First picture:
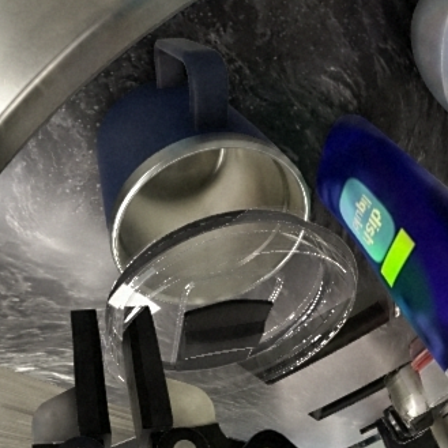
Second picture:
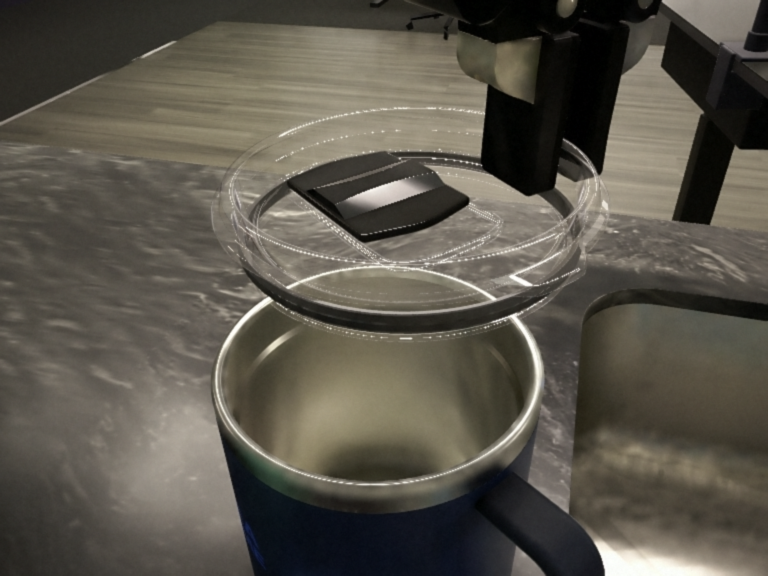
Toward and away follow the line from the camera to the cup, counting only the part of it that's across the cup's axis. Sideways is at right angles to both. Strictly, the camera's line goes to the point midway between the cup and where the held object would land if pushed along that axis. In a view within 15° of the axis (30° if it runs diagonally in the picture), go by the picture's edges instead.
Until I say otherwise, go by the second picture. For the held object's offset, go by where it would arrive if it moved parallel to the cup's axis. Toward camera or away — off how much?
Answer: 4 mm away from the camera.
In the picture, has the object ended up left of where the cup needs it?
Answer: No
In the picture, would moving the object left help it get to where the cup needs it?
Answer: Yes
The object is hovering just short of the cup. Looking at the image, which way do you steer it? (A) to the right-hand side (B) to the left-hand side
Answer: B
